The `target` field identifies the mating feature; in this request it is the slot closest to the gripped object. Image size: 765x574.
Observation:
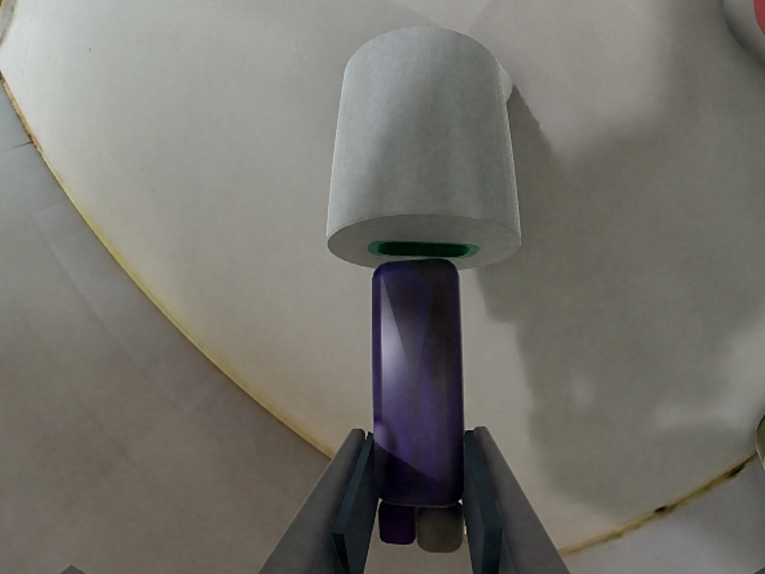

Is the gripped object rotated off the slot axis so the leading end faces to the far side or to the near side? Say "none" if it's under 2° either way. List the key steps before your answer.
Leading end at [415, 261]
50 mm back along its center line: [419, 447]
If it were straight, that would be at [415, 447]
The difference has a component of 0.5 px to the near side
At about 0.85 px/mm, that's 0.5 / 0.85 = 0.6 mm
Its tail end leans asin(0.6 / 50) = 1° that way, so its leading end points to the far side
Answer: none

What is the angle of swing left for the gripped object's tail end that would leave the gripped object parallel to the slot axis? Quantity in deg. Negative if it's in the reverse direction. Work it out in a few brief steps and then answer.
Leading end at [415, 261]
50 mm back along its center line: [419, 447]
If it were straight, that would be at [415, 447]
The difference has a component of 3.4 px right
At about 3.84 px/mm, that's 3.4 / 3.84 = 0.9 mm
Its tail end leans asin(0.9 / 50) = 1° that way, so its leading end points left
Answer: 1

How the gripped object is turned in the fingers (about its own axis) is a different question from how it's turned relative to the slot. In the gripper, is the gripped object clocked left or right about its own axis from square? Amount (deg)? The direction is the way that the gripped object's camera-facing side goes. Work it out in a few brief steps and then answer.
Across its leading end, its midline runs from [379, 263] to [452, 258]
Square in the fingers, that would run from [378, 262] to [452, 260]
So it's rolled about 10° left
Answer: left, 10°

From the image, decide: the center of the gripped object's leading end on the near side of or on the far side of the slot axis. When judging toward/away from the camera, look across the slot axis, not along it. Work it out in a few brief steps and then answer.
Leading end at [415, 261], slot at [423, 250]
Gap along the axis ≈ 2.2 mm
Pushed straight in, it lands at [415, 253]
Its miss has a component of 3.3 px to the far side
Scale that way ≈ 1.06 px/mm
Offset = 3.3 / 1.06 = 3.1 mm
Answer: far side

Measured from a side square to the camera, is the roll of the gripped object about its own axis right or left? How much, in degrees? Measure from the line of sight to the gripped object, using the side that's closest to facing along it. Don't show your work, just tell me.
left, 11°

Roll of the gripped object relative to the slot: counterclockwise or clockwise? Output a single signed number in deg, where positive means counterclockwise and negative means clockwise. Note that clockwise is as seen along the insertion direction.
18

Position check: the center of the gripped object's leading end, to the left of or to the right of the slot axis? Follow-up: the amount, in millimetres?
left, 2.1 mm

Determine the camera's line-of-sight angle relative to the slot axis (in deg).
73°

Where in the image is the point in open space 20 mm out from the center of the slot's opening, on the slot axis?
[423, 325]

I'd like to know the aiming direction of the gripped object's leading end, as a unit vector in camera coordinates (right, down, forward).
[-0.02, -0.98, 0.21]

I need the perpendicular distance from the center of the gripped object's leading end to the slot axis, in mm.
3.8 mm
